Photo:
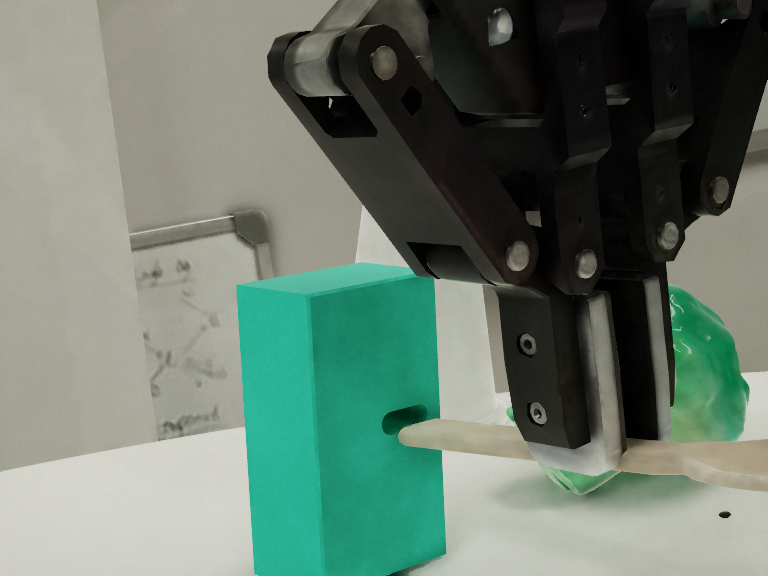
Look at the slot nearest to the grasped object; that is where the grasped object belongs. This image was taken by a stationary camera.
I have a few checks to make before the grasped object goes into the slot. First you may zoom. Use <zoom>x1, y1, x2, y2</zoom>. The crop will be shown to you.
<zoom>320, 300, 580, 560</zoom>
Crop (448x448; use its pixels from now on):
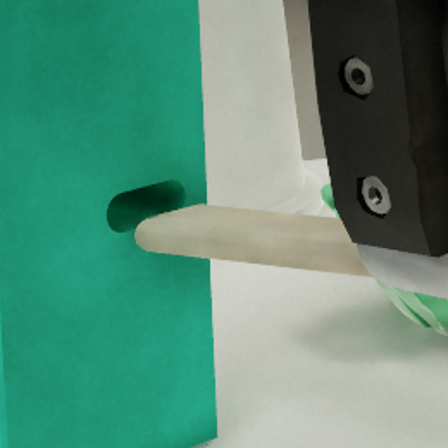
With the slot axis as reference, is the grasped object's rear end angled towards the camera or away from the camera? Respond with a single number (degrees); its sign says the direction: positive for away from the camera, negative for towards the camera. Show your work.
If it were straight, the grasped object would be seen about 45° from end-on
It's seen about 42° from end-on
Its rear end leans 45 - 42 = 3° towards the camera, so its leading end points away from the camera
Answer: -3
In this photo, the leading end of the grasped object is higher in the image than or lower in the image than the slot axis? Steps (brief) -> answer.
Leading end at [170, 227], slot at [146, 206]
Gap along the axis ≈ 2.1 mm
Pushed straight in, it lands at [159, 224]
Its miss has a component of 15.5 px down in the image
Scale that way ≈ 7.42 px/mm
Offset = 15.5 / 7.42 = 2.1 mm
Answer: lower
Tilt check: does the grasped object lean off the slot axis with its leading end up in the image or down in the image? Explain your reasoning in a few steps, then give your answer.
Leading end at [170, 227]
30 mm back along its center line: [326, 241]
If it were straight, that would be at [333, 262]
The difference has a component of 18.6 px up in the image
At about 7.89 px/mm, that's 18.6 / 7.89 = 2.4 mm
Its rear end leans asin(2.4 / 30) = 5° that way, so its leading end points down in the image
Answer: down
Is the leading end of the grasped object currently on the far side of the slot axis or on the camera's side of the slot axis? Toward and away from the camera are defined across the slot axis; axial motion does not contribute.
far side
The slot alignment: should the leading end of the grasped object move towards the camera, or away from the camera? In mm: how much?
towards, 3.2 mm
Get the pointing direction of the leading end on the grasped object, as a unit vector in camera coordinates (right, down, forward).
[-0.65, 0.00, 0.76]
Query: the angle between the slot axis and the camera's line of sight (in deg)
45°
